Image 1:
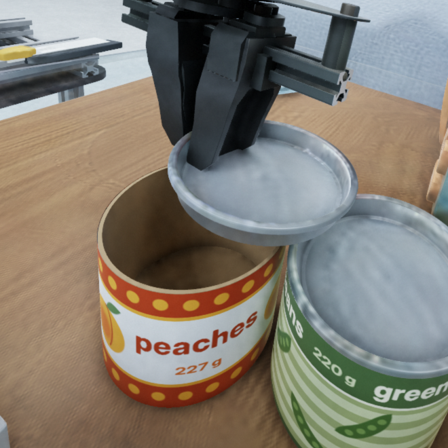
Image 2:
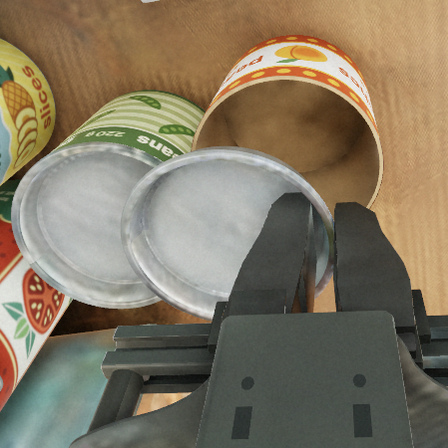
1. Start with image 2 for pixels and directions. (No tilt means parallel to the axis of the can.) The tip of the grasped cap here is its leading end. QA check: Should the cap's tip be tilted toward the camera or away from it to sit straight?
The tip should be tilted 5° away from the camera.

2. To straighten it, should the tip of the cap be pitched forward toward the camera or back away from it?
The tip should be pitched back away from the camera.

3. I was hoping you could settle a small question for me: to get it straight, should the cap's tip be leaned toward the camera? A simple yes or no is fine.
No

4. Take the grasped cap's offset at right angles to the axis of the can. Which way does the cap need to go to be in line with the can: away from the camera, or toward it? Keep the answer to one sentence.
It needs to go toward the camera.

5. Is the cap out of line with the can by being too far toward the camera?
No

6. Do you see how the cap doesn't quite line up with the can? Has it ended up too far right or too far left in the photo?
It's ended up too far left.

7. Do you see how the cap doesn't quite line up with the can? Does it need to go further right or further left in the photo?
It needs to go further right.
